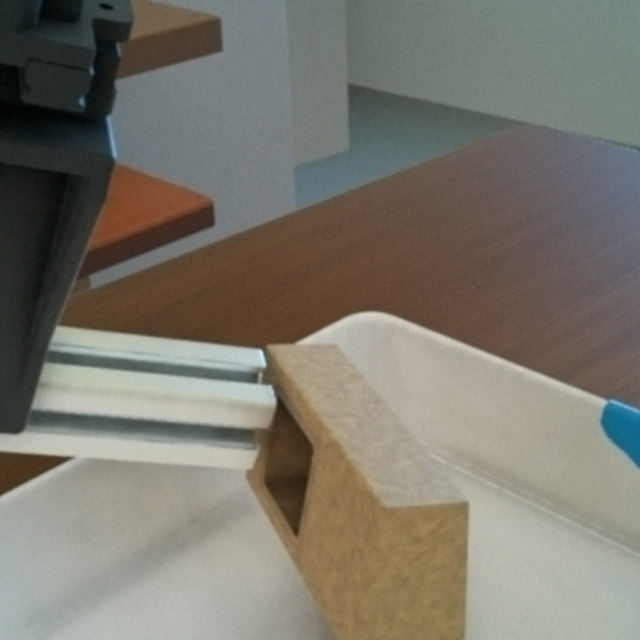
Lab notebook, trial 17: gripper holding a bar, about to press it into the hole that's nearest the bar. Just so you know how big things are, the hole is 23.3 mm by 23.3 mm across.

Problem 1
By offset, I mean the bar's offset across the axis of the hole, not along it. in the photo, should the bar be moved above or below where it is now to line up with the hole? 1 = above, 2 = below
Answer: 2
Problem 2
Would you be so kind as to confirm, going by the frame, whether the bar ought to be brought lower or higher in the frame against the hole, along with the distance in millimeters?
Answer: Lower, 12.9 mm
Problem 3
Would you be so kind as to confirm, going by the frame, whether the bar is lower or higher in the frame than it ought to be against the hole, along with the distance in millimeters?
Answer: Higher, 12.9 mm
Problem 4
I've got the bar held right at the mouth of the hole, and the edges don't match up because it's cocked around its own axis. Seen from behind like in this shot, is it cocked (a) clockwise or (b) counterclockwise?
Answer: a
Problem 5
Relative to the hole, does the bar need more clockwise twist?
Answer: No.
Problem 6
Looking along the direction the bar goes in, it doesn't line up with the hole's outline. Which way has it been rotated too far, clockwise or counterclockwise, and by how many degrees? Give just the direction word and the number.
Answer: clockwise 13
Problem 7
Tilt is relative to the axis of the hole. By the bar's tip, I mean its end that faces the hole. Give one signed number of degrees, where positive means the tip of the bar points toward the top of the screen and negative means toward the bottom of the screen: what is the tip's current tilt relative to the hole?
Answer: -7
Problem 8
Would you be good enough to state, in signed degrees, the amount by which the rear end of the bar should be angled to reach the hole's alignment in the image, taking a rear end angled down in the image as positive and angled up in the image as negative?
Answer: +7°
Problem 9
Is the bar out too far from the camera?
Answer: Yes
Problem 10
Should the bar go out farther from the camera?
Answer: No
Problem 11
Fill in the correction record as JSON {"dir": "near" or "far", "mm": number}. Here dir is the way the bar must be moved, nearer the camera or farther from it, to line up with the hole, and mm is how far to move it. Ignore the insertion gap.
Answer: {"dir": "near", "mm": 8.8}
